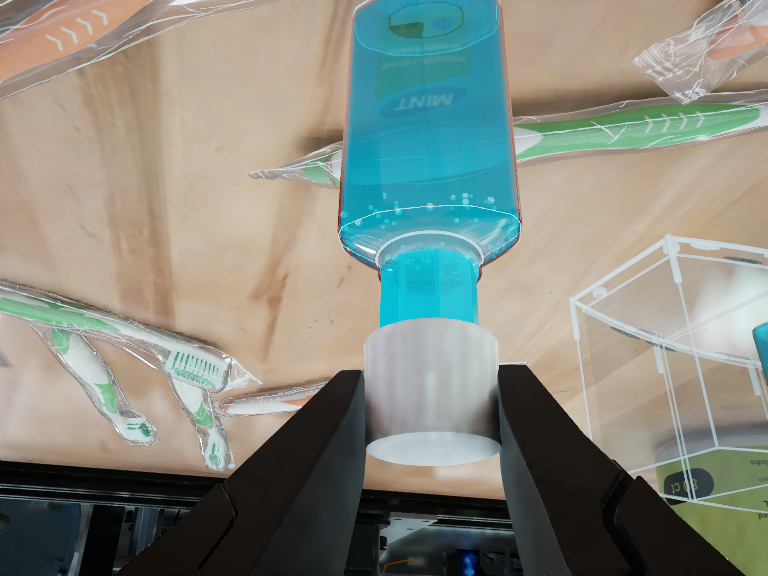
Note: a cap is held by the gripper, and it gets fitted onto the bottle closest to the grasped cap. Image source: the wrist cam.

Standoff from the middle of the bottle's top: 2 mm
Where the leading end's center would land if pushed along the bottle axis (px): (430, 333)
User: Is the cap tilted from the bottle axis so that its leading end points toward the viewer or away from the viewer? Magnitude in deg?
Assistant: Toward, 1°
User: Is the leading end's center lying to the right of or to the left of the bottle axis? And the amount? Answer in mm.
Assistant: 0 mm
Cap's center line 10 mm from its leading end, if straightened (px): (431, 401)
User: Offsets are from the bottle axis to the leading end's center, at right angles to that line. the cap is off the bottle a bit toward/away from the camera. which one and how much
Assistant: toward, 2 mm
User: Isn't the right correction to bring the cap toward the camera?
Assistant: No
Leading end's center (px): (430, 345)
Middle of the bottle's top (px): (429, 339)
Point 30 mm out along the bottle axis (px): (431, 515)
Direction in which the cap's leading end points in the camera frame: [0.01, -0.88, 0.47]
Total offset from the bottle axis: 2 mm
